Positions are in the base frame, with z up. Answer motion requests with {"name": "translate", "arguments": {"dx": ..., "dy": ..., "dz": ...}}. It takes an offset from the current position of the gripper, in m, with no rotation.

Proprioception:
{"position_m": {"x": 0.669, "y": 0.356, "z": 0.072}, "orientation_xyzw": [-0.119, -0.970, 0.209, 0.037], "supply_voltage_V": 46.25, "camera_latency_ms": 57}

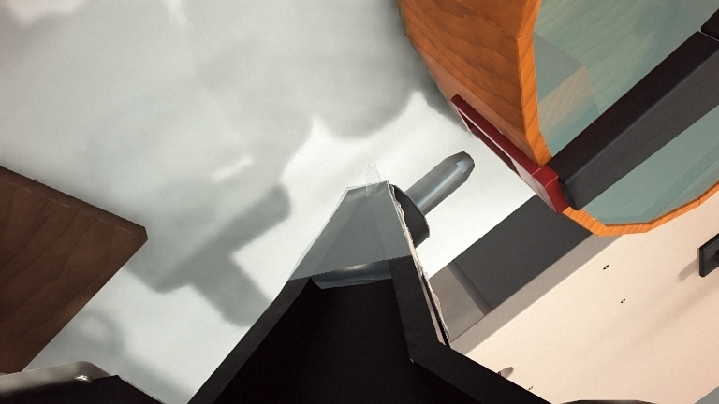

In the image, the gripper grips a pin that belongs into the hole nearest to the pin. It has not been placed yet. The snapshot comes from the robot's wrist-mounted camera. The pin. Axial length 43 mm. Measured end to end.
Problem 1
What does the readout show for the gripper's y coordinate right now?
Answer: 0.356 m
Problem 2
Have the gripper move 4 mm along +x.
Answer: {"name": "translate", "arguments": {"dx": 0.004, "dy": 0.000, "dz": 0.000}}
